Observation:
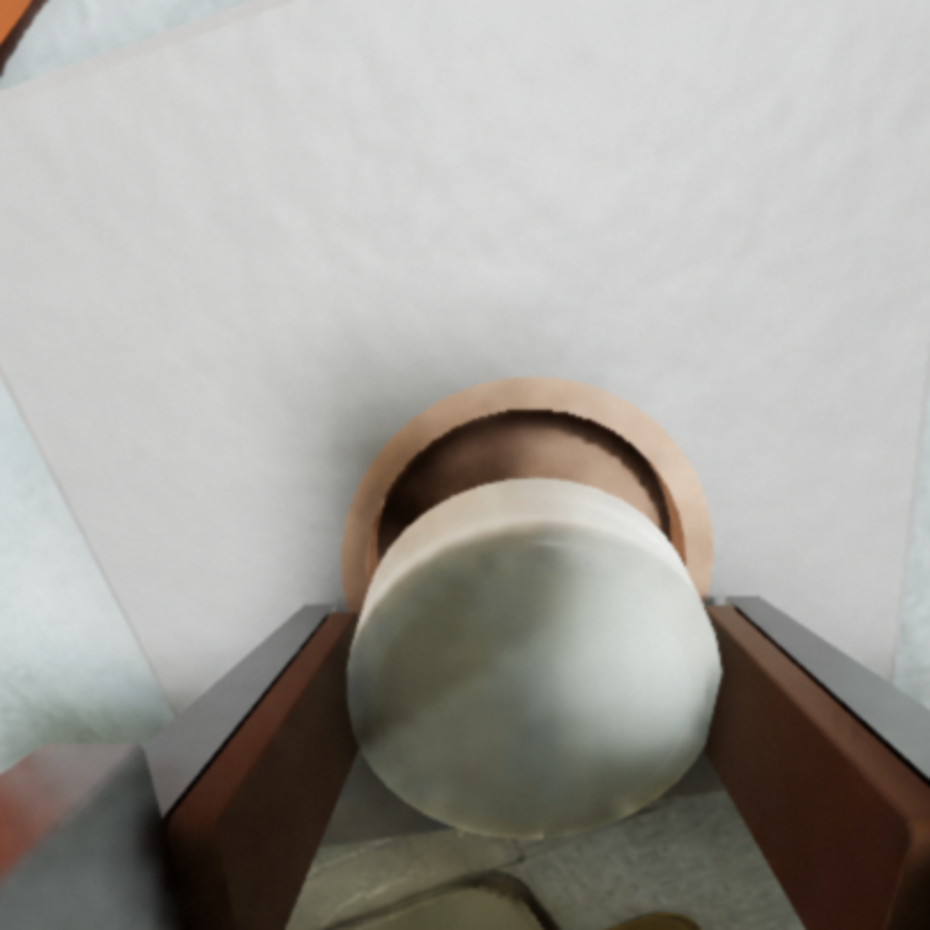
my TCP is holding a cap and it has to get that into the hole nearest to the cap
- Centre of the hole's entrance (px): x=523, y=581
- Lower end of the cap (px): x=525, y=638
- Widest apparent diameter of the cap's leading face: 328 px
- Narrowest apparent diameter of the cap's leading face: 283 px
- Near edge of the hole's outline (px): x=510, y=410
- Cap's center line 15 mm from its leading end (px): x=530, y=708
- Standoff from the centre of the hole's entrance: 9 mm
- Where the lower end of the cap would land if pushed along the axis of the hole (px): x=523, y=610
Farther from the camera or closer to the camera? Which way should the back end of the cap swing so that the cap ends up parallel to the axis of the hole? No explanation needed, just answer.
Closer
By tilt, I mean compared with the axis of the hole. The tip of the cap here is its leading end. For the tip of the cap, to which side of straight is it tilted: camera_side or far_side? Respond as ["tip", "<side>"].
["tip", "camera_side"]
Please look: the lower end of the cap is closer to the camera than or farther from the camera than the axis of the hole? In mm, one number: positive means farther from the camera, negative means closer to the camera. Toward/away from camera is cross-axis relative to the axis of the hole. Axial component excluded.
4
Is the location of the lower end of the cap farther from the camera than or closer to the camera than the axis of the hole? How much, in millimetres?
Farther, 4 mm
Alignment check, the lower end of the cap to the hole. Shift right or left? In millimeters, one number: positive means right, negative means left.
0
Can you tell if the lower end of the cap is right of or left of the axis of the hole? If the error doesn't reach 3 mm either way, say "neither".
neither
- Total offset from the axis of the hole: 4 mm
